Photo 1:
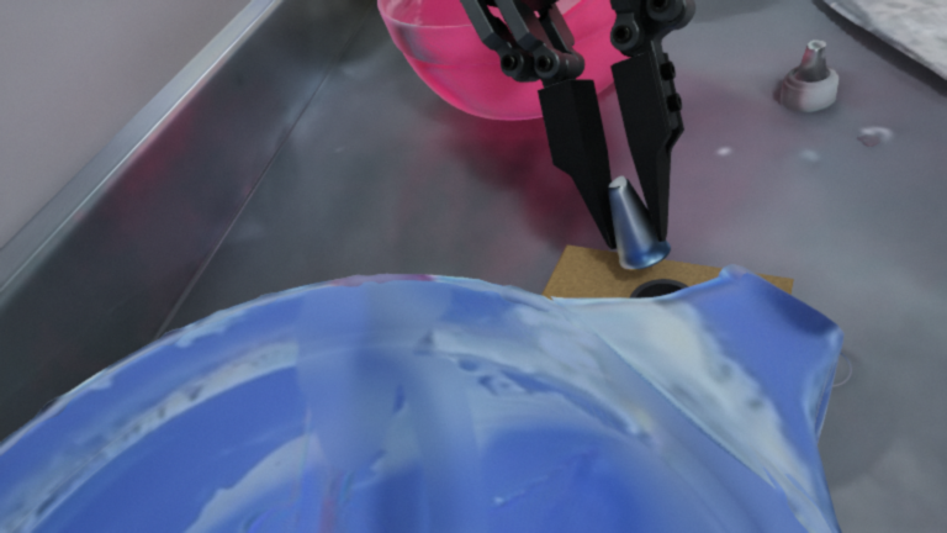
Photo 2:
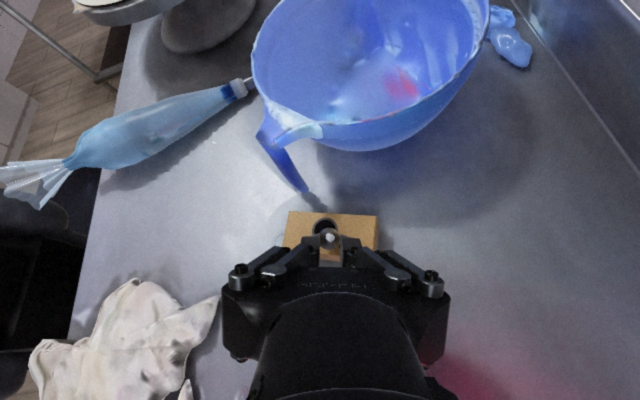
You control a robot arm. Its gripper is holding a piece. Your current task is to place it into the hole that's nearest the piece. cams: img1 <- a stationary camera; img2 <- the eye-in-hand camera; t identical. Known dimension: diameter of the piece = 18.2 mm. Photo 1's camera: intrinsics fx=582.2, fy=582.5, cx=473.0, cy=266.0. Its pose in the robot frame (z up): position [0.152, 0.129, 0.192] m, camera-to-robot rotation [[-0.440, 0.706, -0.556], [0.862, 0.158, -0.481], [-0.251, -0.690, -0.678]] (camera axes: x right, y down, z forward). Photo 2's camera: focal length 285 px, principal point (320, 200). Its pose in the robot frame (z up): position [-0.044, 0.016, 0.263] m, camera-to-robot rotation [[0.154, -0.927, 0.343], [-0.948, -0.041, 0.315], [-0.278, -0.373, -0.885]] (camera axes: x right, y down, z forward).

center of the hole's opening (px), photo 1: (662, 303)
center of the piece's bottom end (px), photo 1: (644, 255)
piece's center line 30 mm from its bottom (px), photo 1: (616, 180)
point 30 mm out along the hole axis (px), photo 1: (659, 242)
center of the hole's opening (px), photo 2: (324, 230)
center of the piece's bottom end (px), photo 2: (328, 238)
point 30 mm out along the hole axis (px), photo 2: (314, 219)
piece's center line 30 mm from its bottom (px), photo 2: (330, 237)
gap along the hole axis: 12 mm
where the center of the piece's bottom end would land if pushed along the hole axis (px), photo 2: (332, 242)
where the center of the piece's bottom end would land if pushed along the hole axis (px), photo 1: (646, 278)
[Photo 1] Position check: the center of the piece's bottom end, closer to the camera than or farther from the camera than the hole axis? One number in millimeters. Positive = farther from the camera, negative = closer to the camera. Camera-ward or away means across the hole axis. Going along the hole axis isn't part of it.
12
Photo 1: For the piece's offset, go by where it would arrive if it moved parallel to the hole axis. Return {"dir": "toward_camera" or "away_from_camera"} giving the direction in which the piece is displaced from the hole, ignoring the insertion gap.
{"dir": "away_from_camera"}
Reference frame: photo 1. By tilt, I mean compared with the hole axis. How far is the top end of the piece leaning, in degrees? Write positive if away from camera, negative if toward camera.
+16°
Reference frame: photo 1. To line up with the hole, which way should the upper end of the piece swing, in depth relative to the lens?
Toward the lens
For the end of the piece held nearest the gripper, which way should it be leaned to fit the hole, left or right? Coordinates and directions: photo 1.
right
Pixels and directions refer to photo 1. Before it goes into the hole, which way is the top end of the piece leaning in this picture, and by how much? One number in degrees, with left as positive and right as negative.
14°
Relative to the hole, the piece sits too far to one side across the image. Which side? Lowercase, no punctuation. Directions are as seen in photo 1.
left
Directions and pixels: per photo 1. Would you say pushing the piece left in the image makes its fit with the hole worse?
Yes
